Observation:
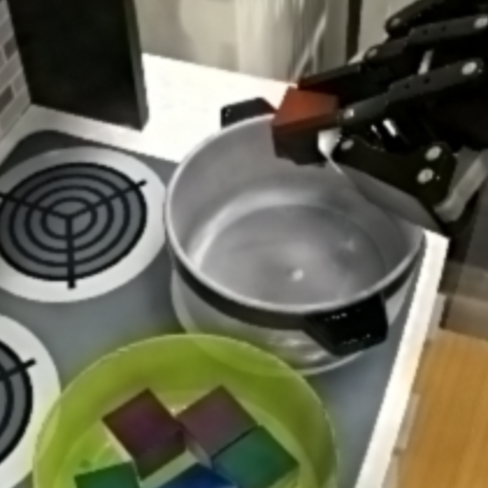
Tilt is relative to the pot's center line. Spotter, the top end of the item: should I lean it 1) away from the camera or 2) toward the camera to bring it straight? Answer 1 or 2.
1
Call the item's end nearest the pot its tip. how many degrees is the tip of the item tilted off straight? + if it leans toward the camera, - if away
-8°
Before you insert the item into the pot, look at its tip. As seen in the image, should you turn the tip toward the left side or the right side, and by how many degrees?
The left side, 5 degrees
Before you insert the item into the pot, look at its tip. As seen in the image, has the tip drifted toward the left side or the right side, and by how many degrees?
The right side, 5 degrees
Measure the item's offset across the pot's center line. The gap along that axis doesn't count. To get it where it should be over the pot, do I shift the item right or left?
left
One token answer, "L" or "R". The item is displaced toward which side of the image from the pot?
R
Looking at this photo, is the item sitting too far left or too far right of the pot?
It's sitting too far right.
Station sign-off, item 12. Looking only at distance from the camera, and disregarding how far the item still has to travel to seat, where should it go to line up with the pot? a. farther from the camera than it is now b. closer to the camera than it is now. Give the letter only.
b
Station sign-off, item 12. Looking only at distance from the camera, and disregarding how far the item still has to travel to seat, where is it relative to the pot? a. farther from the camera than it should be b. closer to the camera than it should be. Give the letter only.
a
